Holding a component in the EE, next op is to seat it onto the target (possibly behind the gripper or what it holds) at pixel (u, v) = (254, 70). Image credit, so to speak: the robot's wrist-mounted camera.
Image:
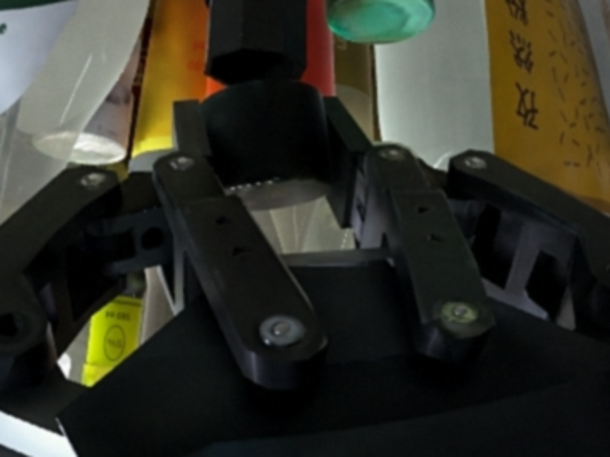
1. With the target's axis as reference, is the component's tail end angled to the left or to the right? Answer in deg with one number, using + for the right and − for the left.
+9
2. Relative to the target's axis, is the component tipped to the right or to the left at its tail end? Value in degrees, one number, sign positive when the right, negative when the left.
+9
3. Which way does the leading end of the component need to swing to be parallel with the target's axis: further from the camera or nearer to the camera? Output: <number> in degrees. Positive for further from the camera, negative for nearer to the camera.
+1
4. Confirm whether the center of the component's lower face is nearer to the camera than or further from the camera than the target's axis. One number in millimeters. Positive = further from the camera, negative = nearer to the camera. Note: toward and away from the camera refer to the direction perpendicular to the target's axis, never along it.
+1
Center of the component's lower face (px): (259, 105)
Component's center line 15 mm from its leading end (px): (266, 158)
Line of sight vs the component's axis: 69 degrees
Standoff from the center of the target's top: 10 mm
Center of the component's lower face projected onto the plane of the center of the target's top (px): (260, 73)
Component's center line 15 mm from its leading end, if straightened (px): (257, 158)
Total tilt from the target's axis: 9 degrees
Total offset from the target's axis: 2 mm
